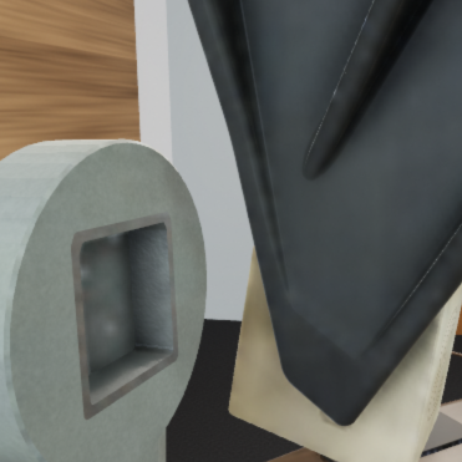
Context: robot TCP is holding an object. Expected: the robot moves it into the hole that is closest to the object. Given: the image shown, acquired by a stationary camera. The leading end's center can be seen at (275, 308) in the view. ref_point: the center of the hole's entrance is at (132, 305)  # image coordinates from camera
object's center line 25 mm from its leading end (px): (414, 349)
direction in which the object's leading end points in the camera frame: [-0.91, -0.21, 0.36]
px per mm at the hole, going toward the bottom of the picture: 5.0
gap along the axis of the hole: 33.7 mm
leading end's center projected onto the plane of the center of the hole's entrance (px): (114, 294)
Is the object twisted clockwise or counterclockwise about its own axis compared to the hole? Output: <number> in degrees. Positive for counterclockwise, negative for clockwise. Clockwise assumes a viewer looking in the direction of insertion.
-2.3
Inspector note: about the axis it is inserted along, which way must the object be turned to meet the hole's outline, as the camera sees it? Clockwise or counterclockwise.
counterclockwise
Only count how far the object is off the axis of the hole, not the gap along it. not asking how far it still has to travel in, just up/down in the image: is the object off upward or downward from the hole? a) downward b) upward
b
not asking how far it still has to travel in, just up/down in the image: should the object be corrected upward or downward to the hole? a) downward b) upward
a
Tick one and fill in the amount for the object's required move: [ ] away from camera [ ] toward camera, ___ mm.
Away from camera, 6.6 mm
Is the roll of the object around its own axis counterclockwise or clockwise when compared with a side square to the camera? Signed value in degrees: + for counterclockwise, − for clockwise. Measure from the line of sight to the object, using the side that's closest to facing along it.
20.6
